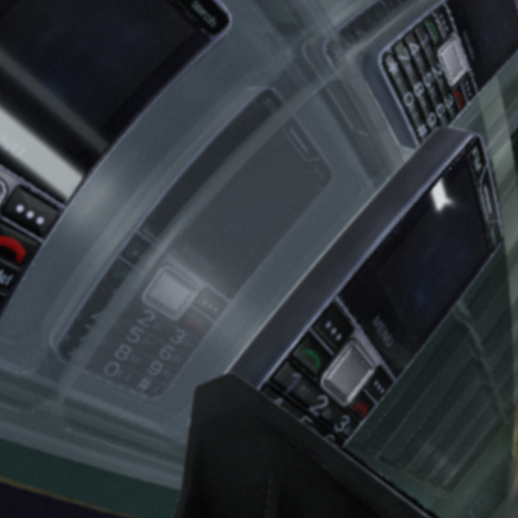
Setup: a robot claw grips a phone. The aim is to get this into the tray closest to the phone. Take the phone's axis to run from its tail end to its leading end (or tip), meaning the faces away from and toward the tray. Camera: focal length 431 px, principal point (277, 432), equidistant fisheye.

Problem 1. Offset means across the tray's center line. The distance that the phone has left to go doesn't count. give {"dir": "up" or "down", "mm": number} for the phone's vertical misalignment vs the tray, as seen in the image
{"dir": "up", "mm": 12.4}

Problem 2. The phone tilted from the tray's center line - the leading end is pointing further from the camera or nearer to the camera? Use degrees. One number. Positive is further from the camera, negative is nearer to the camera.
0

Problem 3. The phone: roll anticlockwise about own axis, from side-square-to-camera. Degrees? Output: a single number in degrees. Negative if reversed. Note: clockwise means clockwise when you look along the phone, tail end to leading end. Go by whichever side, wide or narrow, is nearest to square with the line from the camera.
-18

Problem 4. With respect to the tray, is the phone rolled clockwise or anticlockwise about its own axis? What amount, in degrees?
Clockwise, 1 degree

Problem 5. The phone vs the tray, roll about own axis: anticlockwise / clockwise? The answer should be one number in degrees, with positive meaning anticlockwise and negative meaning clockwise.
-1

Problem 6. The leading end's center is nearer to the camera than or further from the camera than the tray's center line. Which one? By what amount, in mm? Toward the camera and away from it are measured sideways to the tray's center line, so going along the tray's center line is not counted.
Further, 3.2 mm

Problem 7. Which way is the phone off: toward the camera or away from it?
Away from the camera, 3.2 mm.

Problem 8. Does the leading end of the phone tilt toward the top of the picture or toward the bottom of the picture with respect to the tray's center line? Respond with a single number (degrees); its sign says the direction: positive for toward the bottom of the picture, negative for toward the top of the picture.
1

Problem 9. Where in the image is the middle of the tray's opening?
(269, 294)

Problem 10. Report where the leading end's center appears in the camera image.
(355, 301)

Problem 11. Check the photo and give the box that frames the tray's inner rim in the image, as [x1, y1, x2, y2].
[50, 69, 421, 476]

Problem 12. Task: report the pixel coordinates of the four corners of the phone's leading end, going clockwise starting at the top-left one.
(437, 121), (470, 227), (276, 469), (179, 425)

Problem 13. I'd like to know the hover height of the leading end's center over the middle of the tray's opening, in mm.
30.3 mm

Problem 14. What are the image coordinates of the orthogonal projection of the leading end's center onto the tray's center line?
(328, 332)

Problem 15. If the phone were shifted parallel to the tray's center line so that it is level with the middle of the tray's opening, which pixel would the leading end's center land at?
(293, 267)
